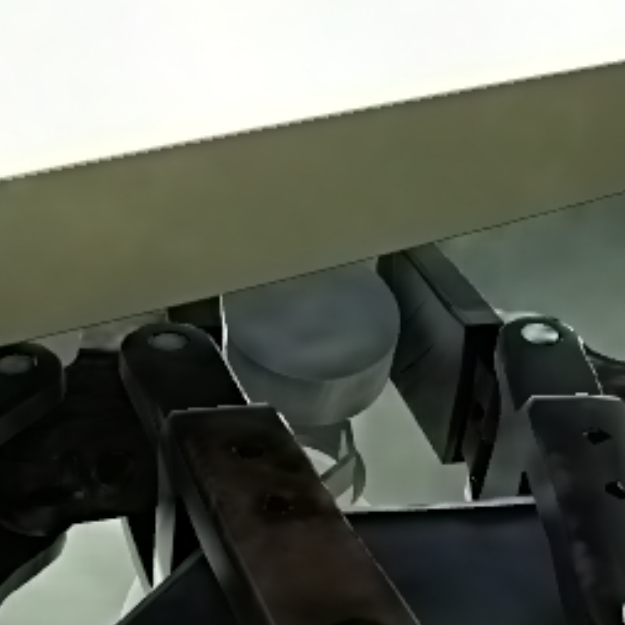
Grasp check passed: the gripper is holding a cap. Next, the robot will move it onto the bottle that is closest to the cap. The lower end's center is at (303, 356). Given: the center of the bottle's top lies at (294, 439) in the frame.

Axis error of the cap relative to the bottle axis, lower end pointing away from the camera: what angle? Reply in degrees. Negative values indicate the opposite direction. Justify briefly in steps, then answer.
If it were straight, the cap would be seen about 51° from end-on
It's seen about 41° from end-on
Its upper end leans 51 - 41 = 10° towards the camera, so its lower end points away from the camera
So: 10

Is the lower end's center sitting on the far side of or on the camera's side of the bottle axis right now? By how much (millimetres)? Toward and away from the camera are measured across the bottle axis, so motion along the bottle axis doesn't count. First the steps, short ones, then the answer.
Lower end at (303, 356), bottle at (294, 439)
Gap along the axis ≈ 22.4 mm
Pushed straight on, it lands at (293, 457)
Its miss has a component of 18.0 px towards the camera
Scale that way ≈ 4.01 px/mm
Offset = 18.0 / 4.01 = 4.5 mm
So: Camera's side, 4.5 mm

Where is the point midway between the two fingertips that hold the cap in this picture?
(292, 282)

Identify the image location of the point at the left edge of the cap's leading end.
(217, 346)

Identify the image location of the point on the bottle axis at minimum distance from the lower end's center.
(304, 339)

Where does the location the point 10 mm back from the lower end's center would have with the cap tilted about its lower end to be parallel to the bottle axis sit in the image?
(308, 305)
